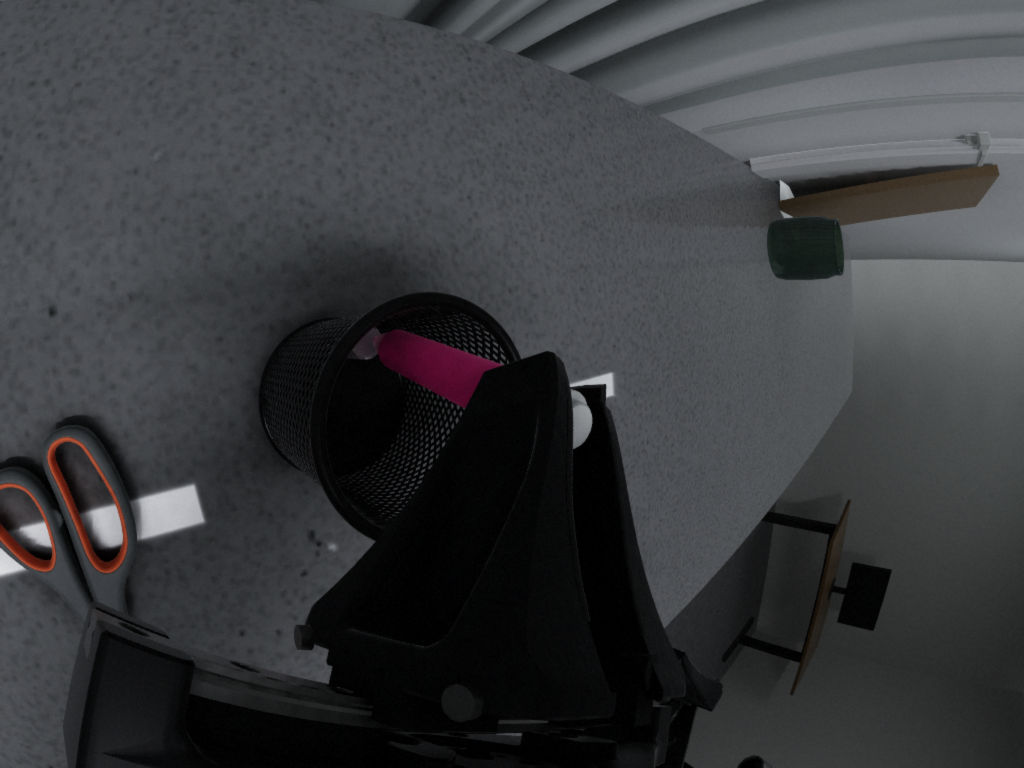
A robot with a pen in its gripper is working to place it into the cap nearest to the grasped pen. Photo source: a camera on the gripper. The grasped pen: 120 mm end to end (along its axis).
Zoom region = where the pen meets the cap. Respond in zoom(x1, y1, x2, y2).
zoom(310, 290, 410, 390)
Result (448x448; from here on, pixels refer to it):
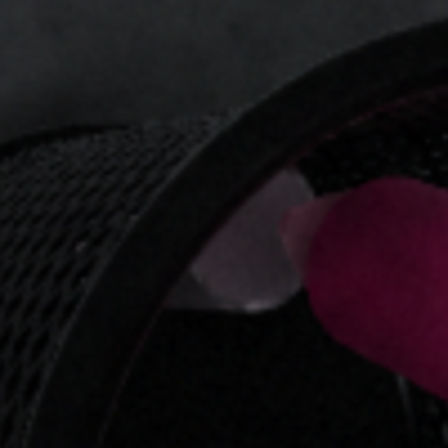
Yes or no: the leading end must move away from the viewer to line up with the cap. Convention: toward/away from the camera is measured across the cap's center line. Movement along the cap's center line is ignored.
Yes
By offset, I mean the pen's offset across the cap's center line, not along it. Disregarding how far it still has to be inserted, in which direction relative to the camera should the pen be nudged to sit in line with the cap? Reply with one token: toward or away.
away
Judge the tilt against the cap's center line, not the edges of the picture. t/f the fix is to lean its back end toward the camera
false
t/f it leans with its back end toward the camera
true
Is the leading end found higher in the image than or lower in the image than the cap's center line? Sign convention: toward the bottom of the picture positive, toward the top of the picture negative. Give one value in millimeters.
-1
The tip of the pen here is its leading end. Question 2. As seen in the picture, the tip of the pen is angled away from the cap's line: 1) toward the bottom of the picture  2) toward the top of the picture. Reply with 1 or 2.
2
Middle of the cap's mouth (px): (253, 231)
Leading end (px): (292, 223)
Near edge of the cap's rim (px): (188, 232)
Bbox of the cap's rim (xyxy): [188, 161, 315, 302]
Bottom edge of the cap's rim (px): (254, 303)
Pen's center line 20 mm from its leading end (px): (375, 260)
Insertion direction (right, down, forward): [-0.67, -0.07, 0.74]
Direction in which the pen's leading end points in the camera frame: [-0.61, -0.24, 0.76]
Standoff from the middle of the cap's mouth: 13 mm
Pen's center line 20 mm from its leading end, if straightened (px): (391, 222)
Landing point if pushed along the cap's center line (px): (236, 225)
